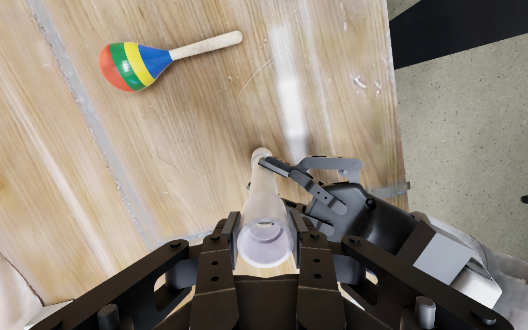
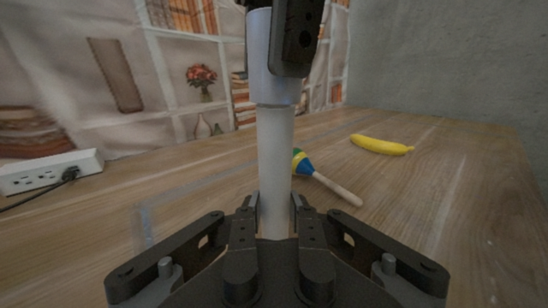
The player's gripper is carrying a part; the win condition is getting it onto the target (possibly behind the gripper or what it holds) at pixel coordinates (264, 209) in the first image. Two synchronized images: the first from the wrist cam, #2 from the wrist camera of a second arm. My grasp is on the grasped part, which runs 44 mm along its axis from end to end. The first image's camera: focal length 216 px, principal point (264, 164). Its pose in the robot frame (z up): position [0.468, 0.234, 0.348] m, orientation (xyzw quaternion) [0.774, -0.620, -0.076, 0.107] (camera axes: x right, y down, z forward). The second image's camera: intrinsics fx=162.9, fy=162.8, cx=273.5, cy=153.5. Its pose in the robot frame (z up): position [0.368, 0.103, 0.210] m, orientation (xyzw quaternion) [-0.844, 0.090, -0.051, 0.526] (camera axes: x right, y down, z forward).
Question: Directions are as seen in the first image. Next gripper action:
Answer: It's lined up and straight, so slide it straight on.
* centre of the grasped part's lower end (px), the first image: (263, 211)
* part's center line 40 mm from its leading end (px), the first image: (265, 240)
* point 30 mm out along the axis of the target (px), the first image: (264, 230)
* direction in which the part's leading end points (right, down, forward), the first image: [-0.02, -0.23, 0.97]
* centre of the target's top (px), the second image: (275, 104)
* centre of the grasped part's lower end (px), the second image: (275, 101)
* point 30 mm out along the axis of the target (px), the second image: (275, 52)
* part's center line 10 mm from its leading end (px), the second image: (275, 84)
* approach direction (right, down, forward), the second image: [0.01, 0.90, 0.44]
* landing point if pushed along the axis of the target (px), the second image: (275, 104)
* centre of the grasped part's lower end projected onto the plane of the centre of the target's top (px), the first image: (263, 209)
